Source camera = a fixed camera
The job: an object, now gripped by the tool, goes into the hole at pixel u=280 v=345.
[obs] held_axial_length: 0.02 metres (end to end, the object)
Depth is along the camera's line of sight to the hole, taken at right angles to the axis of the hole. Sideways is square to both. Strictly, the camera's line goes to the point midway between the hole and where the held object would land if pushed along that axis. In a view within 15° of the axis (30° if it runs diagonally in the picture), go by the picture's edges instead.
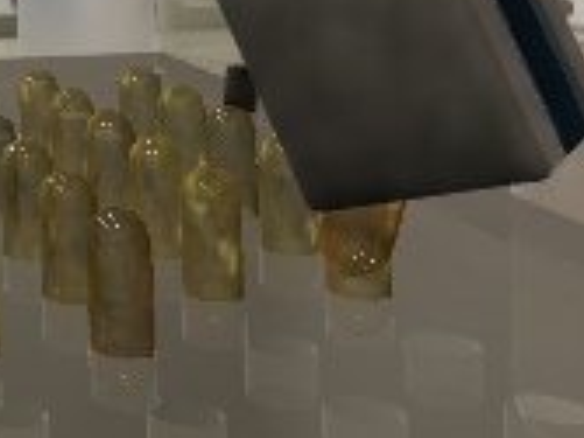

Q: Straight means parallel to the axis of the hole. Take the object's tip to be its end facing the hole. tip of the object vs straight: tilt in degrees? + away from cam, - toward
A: +6°
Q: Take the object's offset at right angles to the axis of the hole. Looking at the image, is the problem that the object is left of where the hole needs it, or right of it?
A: It's right of it.
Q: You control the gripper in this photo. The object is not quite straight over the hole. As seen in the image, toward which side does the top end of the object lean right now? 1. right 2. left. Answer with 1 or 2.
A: 1
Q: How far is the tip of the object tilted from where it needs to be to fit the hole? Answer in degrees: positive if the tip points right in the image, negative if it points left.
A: -13°
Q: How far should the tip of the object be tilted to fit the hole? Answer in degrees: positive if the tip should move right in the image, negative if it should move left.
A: +13°
